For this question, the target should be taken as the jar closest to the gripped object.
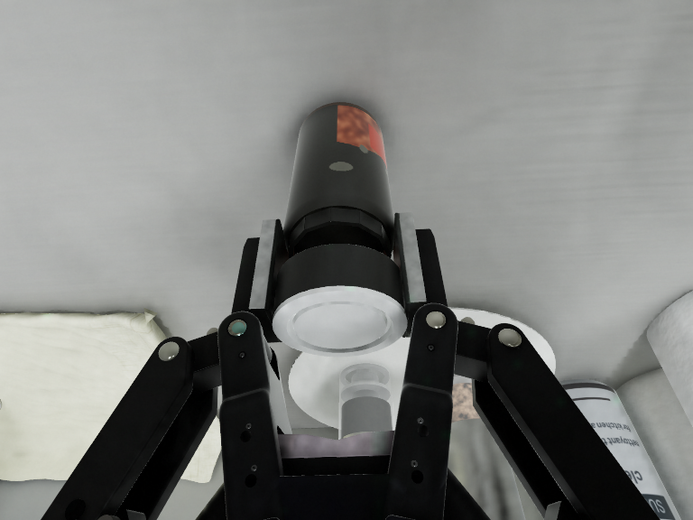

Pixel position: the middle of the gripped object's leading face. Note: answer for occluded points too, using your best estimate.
(339, 283)

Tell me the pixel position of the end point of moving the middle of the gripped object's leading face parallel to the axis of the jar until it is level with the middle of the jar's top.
(339, 264)

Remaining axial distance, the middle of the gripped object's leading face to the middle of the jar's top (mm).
8.9 mm

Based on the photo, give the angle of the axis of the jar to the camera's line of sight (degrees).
45 degrees

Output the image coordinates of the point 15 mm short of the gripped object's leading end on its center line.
(340, 323)

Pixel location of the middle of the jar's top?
(339, 260)

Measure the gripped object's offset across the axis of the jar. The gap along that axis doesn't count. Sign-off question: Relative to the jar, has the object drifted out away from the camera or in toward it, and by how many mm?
Out away from the camera, 1.8 mm

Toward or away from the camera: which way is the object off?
Away from the camera

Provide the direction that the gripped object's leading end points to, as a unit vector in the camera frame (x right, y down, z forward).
[-0.02, -0.79, 0.62]

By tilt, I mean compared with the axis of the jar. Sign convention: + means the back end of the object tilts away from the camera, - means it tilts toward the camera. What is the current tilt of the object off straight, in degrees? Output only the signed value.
+7
